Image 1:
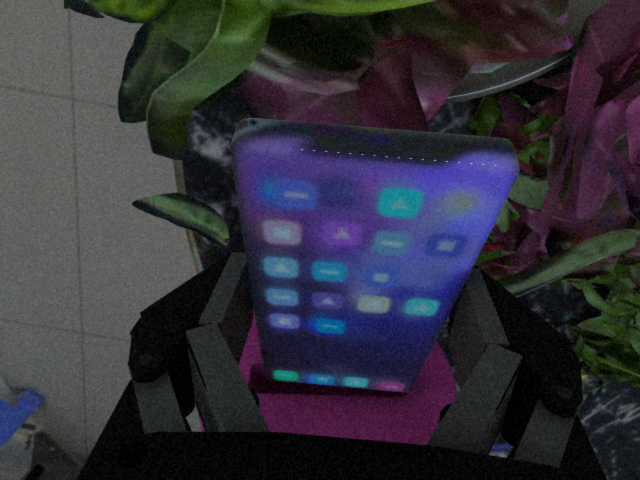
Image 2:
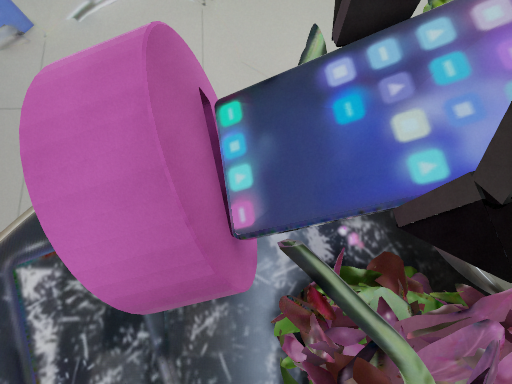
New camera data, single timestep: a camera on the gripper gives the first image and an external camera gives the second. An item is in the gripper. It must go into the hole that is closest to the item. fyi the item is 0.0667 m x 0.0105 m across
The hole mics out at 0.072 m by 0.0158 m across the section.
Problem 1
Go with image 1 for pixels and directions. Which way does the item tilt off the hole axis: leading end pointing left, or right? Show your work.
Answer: Leading end at (337, 376)
50 mm back along its center line: (346, 323)
If it were straight, that would be at (338, 302)
The difference has a component of 7.2 px right
At about 2.63 px/mm, that's 7.2 / 2.63 = 2.7 mm
Its tail end leans asin(2.7 / 50) = 3° that way, so its leading end points left
So: Left
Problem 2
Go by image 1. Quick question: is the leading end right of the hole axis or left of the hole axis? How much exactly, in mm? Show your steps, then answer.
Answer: Leading end at (337, 376), hole at (327, 379)
Gap along the axis ≈ 2.6 mm
Pushed straight in, it lands at (337, 379)
Its miss has a component of 10.4 px right
Scale that way ≈ 2.18 px/mm
Offset = 10.4 / 2.18 = 4.8 mm
So: Right, 4.8 mm
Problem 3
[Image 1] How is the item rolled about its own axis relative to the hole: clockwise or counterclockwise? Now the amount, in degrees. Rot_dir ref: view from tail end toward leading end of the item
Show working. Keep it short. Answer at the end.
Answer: Across its leading end, its midline runs from (266, 369) to (408, 383)
Matched to the hole, that would run from (266, 372) to (408, 380)
So it's rolled about 2° clockwise
So: Clockwise, 2 degrees
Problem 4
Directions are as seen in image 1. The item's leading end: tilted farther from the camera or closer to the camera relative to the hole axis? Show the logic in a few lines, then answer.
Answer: Leading end at (337, 376)
50 mm back along its center line: (346, 323)
If it were straight, that would be at (338, 302)
The difference has a component of 19.7 px closer to the camera
At about 2.01 px/mm, that's 19.7 / 2.01 = 9.8 mm
Its tail end leans asin(9.8 / 50) = 11° that way, so its leading end points farther from the camera
So: Farther
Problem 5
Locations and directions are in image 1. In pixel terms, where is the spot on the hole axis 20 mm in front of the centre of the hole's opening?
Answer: (326, 353)
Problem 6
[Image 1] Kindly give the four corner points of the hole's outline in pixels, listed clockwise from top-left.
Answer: (251, 363), (404, 366), (407, 397), (246, 392)
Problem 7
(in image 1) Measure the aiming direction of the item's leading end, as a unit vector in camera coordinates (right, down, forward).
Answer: [-0.03, 0.62, 0.79]
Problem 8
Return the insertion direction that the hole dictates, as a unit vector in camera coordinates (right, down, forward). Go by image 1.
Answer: [0.02, 0.76, 0.65]
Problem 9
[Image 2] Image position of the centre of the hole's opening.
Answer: (219, 160)
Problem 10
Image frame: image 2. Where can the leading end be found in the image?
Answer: (226, 168)
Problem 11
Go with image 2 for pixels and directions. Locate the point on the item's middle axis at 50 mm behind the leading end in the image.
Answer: (336, 133)
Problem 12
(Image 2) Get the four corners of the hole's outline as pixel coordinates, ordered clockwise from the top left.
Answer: (198, 84), (210, 101), (240, 238), (231, 236)
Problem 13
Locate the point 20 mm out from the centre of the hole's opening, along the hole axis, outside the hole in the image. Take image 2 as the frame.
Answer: (260, 148)
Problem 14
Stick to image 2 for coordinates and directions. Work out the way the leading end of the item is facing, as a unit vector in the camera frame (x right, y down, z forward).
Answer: [-0.91, 0.25, 0.34]
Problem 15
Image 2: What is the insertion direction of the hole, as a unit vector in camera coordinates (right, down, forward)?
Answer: [-0.95, 0.27, 0.15]
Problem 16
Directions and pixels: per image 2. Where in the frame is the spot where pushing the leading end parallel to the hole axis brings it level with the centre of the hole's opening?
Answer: (221, 170)
